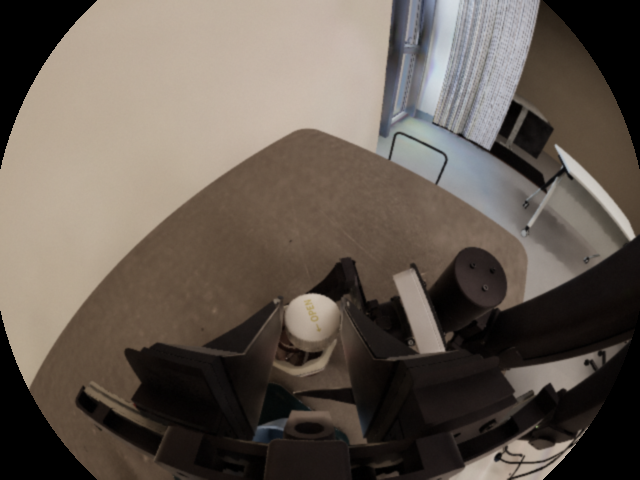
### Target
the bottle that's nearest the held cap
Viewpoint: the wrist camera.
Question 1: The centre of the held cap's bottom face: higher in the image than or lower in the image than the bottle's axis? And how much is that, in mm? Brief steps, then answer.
Leading end at [312, 328], bottle at [292, 326]
Gap along the axis ≈ 11.3 mm
Pushed straight on, it lands at [312, 332]
Its miss has a component of 4.8 px down in the image
Scale that way ≈ 1.54 px/mm
Offset = 4.8 / 1.54 = 3.1 mm
So: lower, 3.1 mm
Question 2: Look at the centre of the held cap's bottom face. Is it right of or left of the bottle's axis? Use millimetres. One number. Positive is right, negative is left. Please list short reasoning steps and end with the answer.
Leading end at [312, 328], bottle at [292, 326]
Gap along the axis ≈ 11.3 mm
Pushed straight on, it lands at [312, 332]
Its miss has a component of 20.3 px right
Scale that way ≈ 1.61 px/mm
Offset = 20.3 / 1.61 = 12.6 mm
So: +12.6
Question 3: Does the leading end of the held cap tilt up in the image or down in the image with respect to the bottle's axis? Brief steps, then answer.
Leading end at [312, 328]
10 mm back along its center line: [312, 320]
If it were straight, that would be at [312, 324]
The difference has a component of 4.4 px up in the image
At about 1.79 px/mm, that's 4.4 / 1.79 = 2.5 mm
Its top leans asin(2.5 / 10) = 14° that way, so its leading end points down in the image
So: down
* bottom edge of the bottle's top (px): [291, 346]
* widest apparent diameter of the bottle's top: 39 px
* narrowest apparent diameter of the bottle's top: 37 px
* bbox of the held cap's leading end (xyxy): [286, 306, 338, 352]
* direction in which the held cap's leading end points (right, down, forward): [-0.03, 0.75, 0.66]
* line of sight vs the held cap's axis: 26°
